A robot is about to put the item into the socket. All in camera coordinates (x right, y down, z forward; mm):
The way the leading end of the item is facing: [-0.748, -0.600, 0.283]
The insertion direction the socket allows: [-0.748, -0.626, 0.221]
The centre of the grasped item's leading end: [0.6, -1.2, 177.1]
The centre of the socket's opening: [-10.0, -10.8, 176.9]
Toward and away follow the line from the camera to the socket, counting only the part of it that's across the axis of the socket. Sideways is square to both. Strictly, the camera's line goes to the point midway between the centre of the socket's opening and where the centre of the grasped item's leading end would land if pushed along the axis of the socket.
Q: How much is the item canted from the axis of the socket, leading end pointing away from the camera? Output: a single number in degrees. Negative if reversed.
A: 4

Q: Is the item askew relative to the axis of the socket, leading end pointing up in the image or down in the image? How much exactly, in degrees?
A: down, 1 deg

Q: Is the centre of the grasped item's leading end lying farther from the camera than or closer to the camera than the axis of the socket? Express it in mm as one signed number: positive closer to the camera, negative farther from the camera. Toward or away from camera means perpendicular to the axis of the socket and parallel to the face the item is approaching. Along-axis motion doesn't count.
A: -3.4

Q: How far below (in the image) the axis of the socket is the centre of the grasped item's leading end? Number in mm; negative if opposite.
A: 0.6
